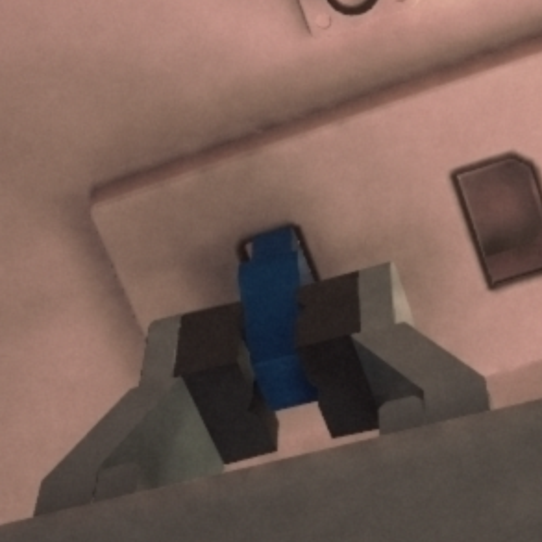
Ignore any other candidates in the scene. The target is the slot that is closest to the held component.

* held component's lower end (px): [290, 274]
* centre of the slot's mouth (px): [290, 291]
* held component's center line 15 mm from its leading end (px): [290, 334]
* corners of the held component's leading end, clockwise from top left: [252, 236], [291, 225], [327, 311], [290, 321]
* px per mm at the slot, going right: 6.2
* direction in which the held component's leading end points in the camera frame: [-0.04, -0.61, 0.79]
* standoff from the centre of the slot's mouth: 0.0027 m
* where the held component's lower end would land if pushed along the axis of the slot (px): [291, 268]
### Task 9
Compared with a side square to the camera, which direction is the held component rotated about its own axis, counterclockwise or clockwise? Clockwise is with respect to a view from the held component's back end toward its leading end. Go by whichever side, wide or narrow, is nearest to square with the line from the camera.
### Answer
counterclockwise
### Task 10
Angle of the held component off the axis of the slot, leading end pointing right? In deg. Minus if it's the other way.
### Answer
-0.5
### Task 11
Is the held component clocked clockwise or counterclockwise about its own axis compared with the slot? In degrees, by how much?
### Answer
1.1° clockwise
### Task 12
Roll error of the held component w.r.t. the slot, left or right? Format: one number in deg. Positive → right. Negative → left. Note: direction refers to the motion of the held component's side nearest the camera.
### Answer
+1.1
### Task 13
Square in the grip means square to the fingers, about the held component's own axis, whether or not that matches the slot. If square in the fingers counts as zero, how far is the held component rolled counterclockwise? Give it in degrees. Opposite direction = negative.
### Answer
+1.4
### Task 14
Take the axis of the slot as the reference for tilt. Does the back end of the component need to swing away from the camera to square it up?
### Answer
No
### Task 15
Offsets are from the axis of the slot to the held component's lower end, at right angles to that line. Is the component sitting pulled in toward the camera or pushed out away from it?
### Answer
Pulled in toward the camera, 4.1 mm.
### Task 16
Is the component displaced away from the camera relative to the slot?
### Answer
No
